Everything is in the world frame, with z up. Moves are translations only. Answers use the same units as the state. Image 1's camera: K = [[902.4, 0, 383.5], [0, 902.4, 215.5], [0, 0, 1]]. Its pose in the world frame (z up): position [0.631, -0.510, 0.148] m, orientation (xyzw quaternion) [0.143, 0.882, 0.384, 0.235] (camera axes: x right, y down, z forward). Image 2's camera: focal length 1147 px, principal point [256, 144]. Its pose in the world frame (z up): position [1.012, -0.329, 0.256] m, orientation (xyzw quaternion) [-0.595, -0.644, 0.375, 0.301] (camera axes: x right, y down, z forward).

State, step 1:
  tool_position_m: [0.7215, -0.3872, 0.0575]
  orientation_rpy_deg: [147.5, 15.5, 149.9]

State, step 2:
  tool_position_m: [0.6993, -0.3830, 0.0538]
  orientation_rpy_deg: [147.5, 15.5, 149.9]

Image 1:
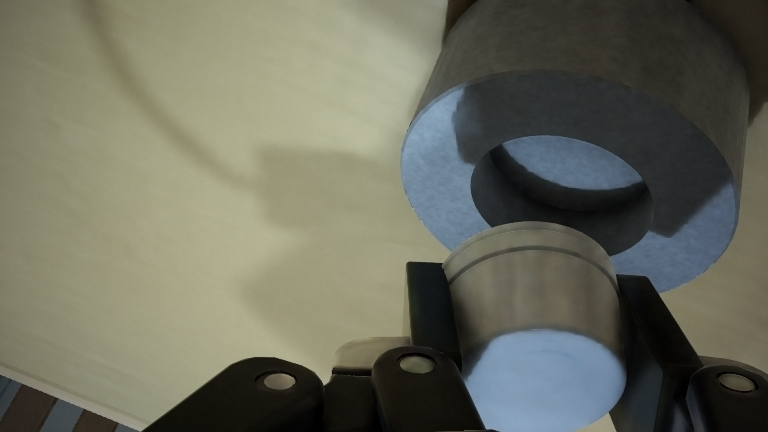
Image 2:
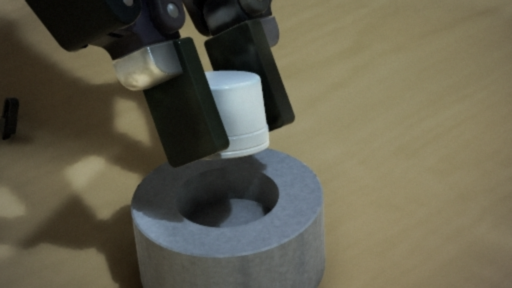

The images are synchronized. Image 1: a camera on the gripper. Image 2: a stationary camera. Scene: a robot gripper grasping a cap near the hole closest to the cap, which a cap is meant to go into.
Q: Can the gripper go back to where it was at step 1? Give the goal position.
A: [0.7215, -0.3872, 0.0575]
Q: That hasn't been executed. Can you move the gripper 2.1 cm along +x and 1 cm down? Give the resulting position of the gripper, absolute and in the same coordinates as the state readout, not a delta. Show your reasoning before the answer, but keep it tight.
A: Now at [0.6993, -0.3830, 0.0538]
Move by [0.0210, 0.0000, -0.0100]
x: 0.6993 + 0.0210 = 0.7203
y: -0.3830 + 0.0000 = -0.3830
z: 0.0538 - 0.0100 = 0.0438
So: [0.7203, -0.3830, 0.0438]
